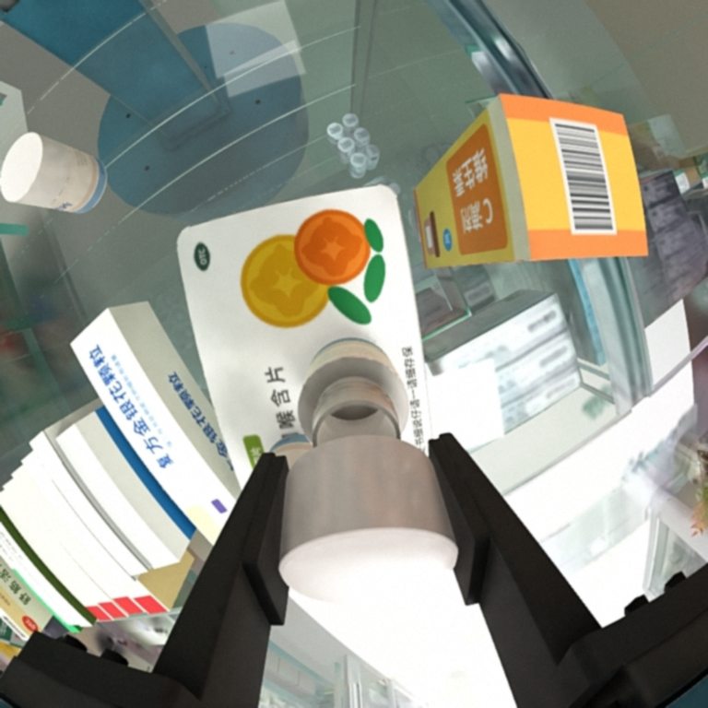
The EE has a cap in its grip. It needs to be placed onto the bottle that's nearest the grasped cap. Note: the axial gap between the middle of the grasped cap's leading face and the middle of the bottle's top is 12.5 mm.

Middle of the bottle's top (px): [356, 441]
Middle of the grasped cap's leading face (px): [361, 487]
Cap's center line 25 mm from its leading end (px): [369, 570]
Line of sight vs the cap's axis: 52 degrees
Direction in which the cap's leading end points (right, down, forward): [-0.06, -0.50, 0.87]
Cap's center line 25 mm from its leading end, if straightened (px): [367, 551]
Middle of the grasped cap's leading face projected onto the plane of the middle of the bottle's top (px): [358, 464]
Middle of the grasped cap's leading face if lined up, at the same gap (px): [358, 462]
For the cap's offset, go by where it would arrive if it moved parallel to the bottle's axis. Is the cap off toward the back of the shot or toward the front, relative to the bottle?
Toward the back
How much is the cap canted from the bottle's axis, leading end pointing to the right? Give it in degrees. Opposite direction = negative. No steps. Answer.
0
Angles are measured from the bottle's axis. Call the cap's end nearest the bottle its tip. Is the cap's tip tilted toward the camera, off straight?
Yes.
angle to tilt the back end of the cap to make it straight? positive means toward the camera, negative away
+18°
